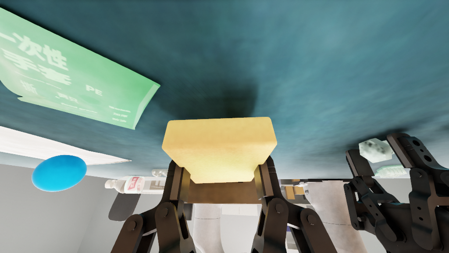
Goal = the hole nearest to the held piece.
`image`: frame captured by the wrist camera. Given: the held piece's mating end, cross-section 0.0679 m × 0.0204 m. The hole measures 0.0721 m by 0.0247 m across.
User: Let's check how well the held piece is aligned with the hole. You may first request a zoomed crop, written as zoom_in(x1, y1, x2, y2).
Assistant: zoom_in(200, 110, 300, 210)
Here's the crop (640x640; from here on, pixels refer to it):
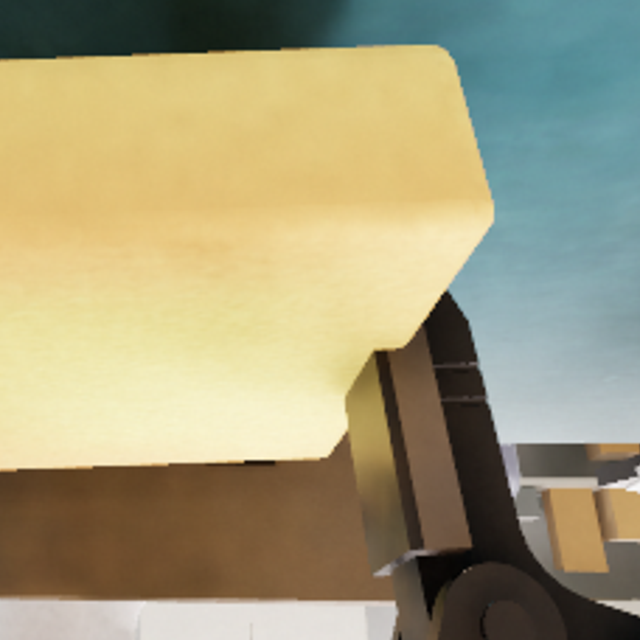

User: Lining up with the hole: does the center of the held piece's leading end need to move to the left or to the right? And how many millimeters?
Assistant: 6.3 mm left

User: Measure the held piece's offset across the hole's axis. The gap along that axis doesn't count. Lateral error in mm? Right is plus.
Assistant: 6.3 mm

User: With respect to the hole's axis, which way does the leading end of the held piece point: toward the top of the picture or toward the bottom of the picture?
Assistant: down

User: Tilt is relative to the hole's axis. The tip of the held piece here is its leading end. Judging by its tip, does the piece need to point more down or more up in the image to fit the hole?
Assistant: up

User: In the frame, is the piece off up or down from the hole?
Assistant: down

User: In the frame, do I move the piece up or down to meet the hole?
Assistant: up

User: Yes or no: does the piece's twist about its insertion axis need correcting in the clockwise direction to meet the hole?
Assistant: Yes

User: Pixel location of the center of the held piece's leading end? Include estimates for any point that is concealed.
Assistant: (147, 409)

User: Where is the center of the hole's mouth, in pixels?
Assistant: (125, 404)

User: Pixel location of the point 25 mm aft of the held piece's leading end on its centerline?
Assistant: (141, 370)

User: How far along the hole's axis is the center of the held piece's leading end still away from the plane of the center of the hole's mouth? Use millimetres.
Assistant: Can't tell exactly when looking along the axis: about 14 to 35 mm. A side view would settle it.

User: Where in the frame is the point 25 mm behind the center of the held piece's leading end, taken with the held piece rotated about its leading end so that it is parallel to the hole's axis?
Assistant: (141, 385)

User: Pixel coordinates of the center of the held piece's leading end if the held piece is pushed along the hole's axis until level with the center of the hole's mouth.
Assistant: (153, 430)
